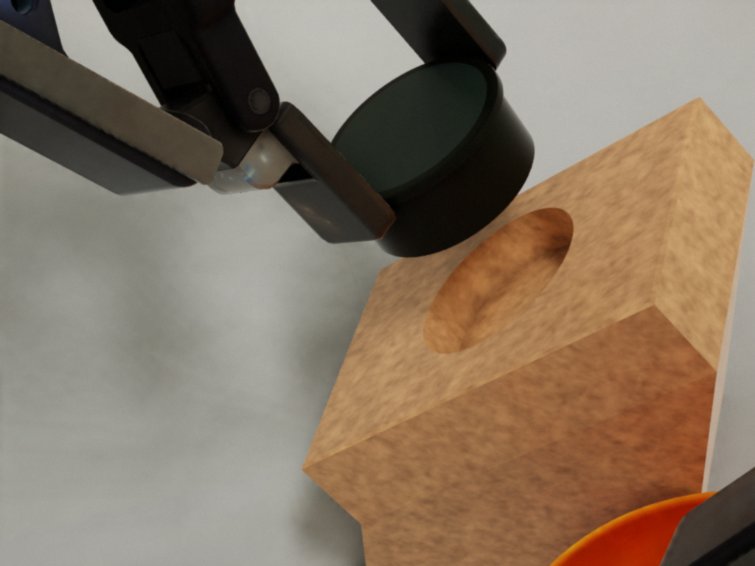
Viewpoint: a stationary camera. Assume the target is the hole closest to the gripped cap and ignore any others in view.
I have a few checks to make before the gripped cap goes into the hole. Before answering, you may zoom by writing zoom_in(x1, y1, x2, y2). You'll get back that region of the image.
zoom_in(310, 90, 660, 440)
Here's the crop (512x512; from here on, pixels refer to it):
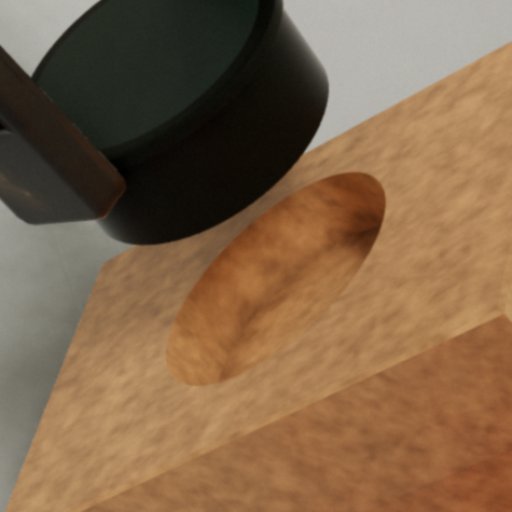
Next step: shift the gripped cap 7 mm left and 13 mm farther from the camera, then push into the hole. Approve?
No. That move goes the wrong way. Swing the gripped cap's rear end 6.0° left and 11.3° farther from the camera, pivoting on its leading end. Move the gripped cap 7 mm left and 13 mm closer to the camera. Then push it straight in.
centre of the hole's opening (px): (273, 277)
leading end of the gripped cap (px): (208, 143)
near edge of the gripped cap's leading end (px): (259, 199)
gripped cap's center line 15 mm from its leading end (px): (159, 77)
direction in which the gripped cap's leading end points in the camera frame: [0.53, 0.65, 0.54]
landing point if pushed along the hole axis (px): (283, 222)
